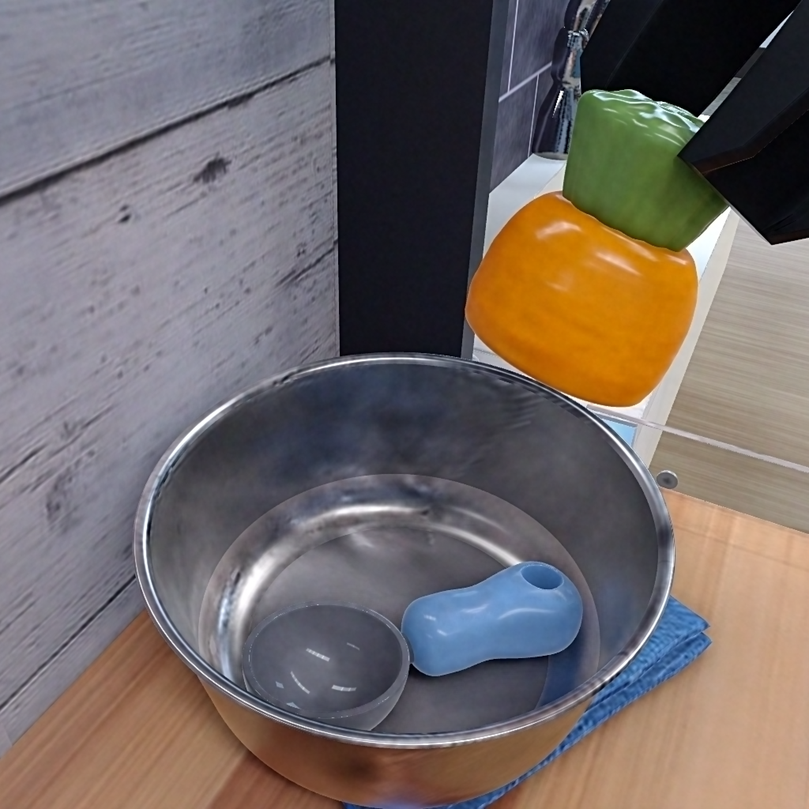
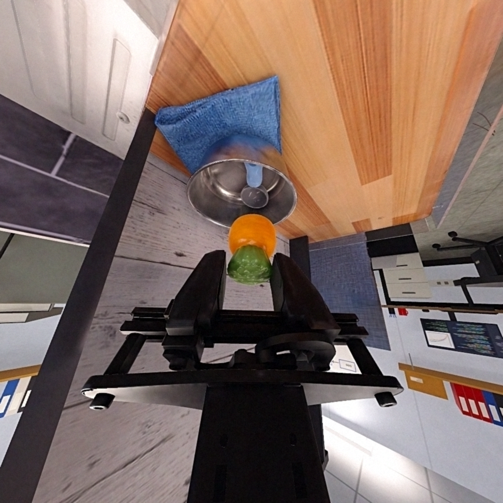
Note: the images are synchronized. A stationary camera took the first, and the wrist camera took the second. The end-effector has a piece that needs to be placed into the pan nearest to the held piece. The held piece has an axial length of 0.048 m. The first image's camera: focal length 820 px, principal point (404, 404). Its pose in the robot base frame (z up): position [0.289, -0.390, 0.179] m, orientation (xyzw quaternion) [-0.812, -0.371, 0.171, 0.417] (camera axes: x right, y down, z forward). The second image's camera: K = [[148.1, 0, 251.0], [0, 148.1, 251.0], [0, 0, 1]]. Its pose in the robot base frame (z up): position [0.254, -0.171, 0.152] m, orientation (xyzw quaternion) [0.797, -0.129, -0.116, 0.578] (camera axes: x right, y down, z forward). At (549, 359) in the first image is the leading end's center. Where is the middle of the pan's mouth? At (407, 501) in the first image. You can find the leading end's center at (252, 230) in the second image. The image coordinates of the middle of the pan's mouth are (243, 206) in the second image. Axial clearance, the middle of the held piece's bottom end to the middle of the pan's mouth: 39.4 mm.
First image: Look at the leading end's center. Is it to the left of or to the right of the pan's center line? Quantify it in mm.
25.5 mm right

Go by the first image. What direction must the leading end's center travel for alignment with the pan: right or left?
left

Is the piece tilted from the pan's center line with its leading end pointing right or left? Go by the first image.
left

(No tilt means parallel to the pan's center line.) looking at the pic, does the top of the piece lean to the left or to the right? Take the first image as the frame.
right

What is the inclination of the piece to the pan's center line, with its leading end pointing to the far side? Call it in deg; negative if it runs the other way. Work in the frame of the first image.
-12

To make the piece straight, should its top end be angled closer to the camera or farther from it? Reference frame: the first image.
It should be angled closer to the camera.

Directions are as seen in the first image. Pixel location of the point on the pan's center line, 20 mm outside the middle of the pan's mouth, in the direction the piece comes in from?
(410, 429)

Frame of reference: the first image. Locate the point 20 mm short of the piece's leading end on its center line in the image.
(601, 264)

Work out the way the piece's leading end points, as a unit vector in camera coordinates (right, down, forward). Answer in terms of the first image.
[-0.38, 0.82, 0.43]

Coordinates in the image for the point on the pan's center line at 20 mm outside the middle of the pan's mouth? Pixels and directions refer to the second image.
(242, 222)

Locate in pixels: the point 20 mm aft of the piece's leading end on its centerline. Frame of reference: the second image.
(252, 247)

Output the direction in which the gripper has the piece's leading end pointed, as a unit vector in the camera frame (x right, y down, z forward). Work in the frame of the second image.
[0.03, -0.76, 0.65]

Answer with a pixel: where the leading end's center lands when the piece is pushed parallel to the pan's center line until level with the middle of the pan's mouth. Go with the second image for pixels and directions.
(254, 192)

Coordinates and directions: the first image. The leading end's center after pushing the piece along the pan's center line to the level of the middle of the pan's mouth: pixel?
(524, 511)

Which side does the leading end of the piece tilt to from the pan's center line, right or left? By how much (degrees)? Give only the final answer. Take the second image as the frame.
1° right

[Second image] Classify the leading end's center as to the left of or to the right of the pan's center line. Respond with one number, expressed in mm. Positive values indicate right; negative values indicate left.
10.6

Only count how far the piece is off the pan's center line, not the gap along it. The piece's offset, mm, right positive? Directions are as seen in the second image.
10.6 mm
